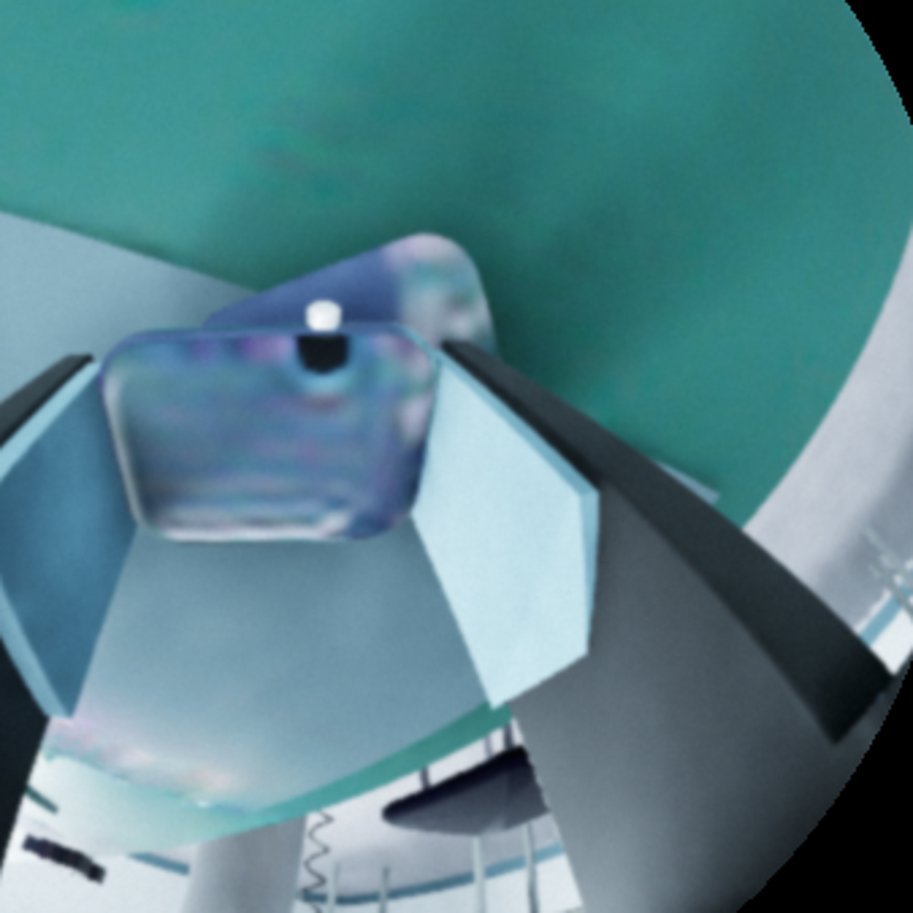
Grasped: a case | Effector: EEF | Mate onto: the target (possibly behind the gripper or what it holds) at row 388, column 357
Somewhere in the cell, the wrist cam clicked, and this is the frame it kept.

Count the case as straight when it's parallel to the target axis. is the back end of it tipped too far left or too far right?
right
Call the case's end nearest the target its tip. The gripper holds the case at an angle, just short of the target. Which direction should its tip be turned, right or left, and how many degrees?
Right, 10 degrees
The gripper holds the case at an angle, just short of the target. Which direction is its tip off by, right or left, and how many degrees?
Left, 10 degrees
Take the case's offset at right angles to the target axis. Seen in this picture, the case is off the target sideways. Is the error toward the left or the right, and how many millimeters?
Toward the left, 12 mm
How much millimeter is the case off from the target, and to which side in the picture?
12 mm to the left
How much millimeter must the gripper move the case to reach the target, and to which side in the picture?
12 mm to the right
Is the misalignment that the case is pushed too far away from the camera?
Yes
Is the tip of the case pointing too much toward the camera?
Yes
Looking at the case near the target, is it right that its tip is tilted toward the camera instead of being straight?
Yes
